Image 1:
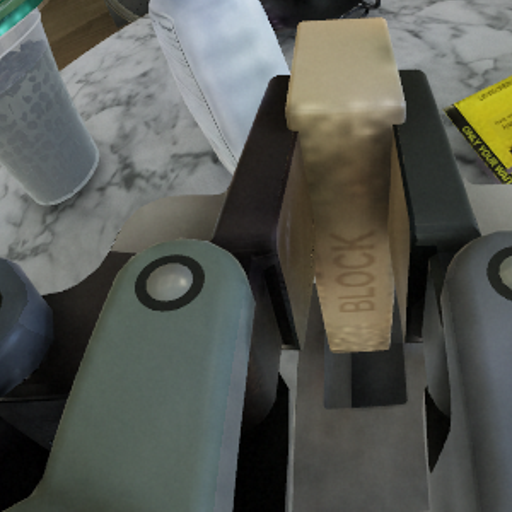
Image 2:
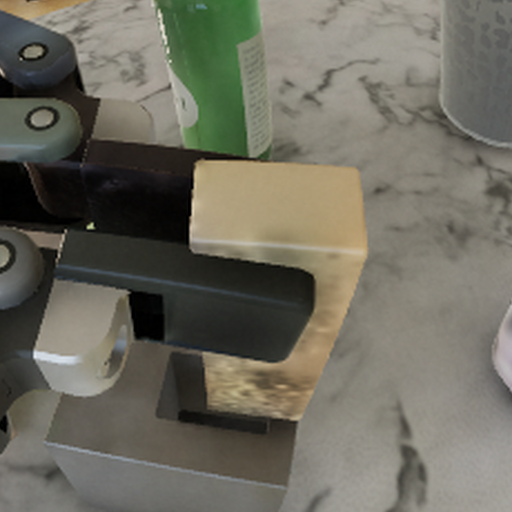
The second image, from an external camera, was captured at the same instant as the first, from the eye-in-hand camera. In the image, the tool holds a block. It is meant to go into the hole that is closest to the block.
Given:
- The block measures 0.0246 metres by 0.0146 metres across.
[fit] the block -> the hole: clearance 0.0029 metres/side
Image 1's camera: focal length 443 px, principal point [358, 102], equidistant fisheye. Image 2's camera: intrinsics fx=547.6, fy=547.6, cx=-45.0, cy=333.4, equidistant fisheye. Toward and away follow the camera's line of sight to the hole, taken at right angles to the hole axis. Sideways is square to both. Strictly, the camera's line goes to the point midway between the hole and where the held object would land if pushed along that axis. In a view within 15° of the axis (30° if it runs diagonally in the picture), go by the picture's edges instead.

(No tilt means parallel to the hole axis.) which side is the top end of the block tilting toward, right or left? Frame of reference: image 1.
right
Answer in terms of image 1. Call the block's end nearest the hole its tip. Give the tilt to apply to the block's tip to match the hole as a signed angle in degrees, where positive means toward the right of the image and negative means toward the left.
+9°
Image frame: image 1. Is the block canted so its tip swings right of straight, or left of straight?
Left
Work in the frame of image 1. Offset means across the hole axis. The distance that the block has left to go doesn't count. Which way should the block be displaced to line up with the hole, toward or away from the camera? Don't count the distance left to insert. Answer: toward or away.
toward
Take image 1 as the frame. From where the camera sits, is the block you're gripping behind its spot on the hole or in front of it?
Behind
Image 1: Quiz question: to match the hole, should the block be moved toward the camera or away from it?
Toward it
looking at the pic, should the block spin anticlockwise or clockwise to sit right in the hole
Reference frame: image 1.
clockwise
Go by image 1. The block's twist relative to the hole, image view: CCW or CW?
CCW
